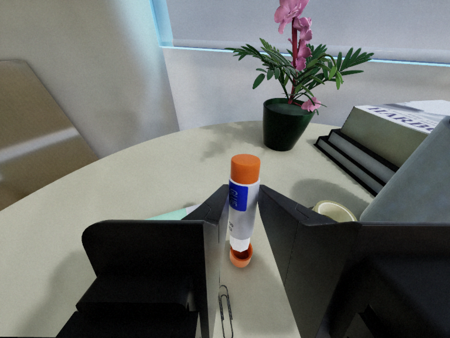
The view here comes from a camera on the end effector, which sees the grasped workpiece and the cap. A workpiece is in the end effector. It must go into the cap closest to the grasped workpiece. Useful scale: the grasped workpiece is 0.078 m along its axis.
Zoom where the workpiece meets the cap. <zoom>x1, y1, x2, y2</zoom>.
<zoom>190, 210, 290, 310</zoom>
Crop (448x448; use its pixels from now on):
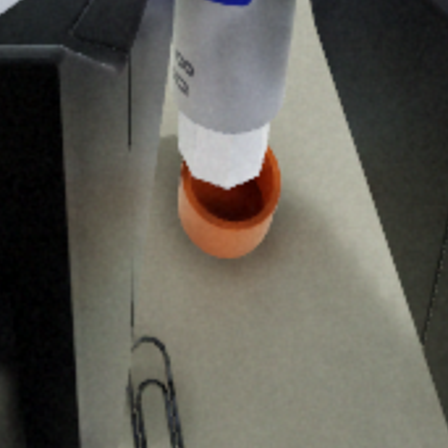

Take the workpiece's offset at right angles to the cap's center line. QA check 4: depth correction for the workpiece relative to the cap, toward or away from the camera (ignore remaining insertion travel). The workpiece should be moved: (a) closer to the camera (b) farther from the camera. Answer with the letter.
b

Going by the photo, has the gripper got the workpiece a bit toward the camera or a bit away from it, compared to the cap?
A bit toward the camera, 4 mm.

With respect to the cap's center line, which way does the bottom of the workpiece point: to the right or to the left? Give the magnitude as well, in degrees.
Right, 5°

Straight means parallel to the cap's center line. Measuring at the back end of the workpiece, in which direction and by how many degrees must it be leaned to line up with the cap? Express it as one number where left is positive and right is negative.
-5°

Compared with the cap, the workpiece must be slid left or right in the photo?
Right

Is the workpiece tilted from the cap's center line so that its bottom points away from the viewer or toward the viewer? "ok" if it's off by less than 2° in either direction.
Toward
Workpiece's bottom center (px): [222, 146]
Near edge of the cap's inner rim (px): [221, 220]
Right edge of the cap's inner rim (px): [273, 188]
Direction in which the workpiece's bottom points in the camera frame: [0.00, 0.89, 0.46]
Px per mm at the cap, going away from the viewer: 4.8
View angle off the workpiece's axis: 37°
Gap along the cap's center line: 21 mm
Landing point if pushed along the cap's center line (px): [214, 188]
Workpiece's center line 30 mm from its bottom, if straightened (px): [238, 67]
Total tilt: 14°
